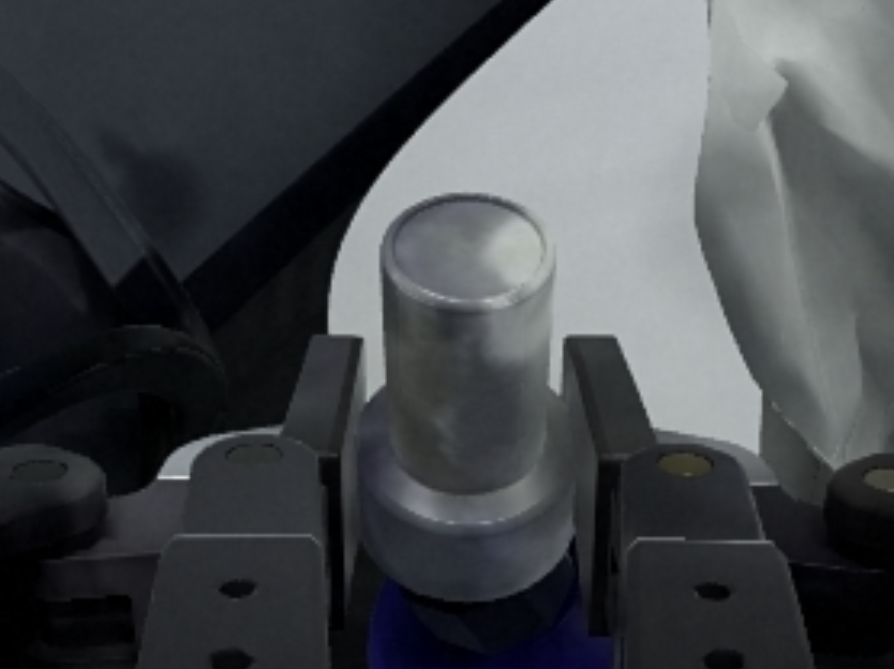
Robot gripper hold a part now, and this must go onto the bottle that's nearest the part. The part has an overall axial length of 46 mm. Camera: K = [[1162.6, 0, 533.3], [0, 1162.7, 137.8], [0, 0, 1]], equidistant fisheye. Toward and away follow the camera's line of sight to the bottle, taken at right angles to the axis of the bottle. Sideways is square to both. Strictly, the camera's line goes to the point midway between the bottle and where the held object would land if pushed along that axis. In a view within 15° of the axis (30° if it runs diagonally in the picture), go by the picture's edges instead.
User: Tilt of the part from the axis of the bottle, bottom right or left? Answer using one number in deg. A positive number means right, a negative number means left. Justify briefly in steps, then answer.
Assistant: Bottom at (466, 510)
30 mm back along its center line: (467, 353)
If it were straight, that would be at (365, 365)
The difference has a component of 89.3 px right
At about 8.9 px/mm, that's 89.3 / 8.9 = 10.0 mm
Its top leans asin(10.0 / 30) = 19° that way, so its bottom points left
So: -19
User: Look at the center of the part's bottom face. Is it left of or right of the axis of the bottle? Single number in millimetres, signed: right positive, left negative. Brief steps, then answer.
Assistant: Bottom at (466, 510), bottle at (466, 541)
Gap along the axis ≈ 6.0 mm
Pushed straight on, it lands at (483, 534)
Its miss has a component of 17.9 px right
Scale that way ≈ 7.45 px/mm
Offset = 17.9 / 7.45 = 2.4 mm
So: 2.4
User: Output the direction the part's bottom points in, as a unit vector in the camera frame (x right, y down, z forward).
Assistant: [-0.05, 0.81, 0.59]
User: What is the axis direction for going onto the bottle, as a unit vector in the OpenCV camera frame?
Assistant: [0.34, 0.75, 0.57]
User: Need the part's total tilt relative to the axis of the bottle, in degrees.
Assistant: 22
